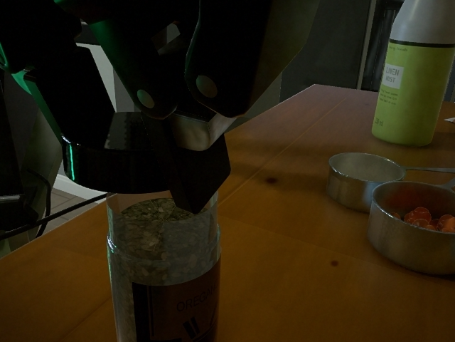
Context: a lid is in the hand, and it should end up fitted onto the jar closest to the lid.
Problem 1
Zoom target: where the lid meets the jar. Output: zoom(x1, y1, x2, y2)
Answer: zoom(0, 50, 280, 330)
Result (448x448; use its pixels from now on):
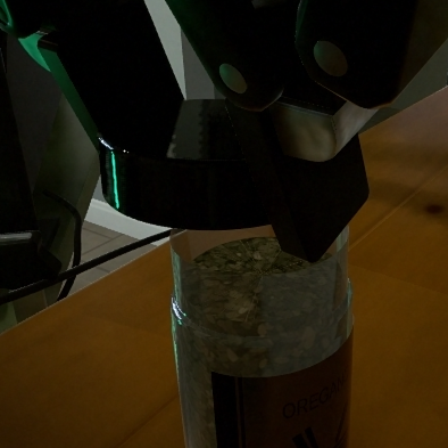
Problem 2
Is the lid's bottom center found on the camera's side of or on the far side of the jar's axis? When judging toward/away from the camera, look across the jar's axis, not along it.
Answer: Camera's side
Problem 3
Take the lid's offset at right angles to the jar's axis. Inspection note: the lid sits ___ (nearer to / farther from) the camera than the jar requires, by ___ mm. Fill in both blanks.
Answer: Nearer to, 2.9 mm
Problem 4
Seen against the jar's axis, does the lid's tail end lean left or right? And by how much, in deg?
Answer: 2 degrees right
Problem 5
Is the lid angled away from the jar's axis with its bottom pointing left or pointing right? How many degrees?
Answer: 2 degrees left
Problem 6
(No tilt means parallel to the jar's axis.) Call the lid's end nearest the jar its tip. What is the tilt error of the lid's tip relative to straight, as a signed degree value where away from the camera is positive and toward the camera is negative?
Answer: -2°
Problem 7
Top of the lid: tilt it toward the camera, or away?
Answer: Toward
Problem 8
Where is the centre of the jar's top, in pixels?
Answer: [262, 274]
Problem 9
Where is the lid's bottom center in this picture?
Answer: [219, 184]
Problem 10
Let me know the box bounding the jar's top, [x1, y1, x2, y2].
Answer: [179, 236, 342, 322]
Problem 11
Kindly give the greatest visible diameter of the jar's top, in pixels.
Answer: 163
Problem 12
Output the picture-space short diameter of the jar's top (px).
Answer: 85
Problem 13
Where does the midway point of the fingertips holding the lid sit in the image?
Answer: [238, 195]
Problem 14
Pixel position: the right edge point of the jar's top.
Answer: [341, 268]
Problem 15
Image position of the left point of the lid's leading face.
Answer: [103, 185]
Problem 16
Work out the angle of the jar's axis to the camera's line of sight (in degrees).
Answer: 58
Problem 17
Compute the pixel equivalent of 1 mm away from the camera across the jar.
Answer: 2.3
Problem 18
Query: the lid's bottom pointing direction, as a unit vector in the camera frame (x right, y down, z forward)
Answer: [-0.07, 0.92, 0.38]
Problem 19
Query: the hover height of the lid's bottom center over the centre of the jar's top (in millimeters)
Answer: 24.4
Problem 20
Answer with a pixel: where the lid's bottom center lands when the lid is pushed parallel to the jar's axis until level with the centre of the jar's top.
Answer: [226, 284]
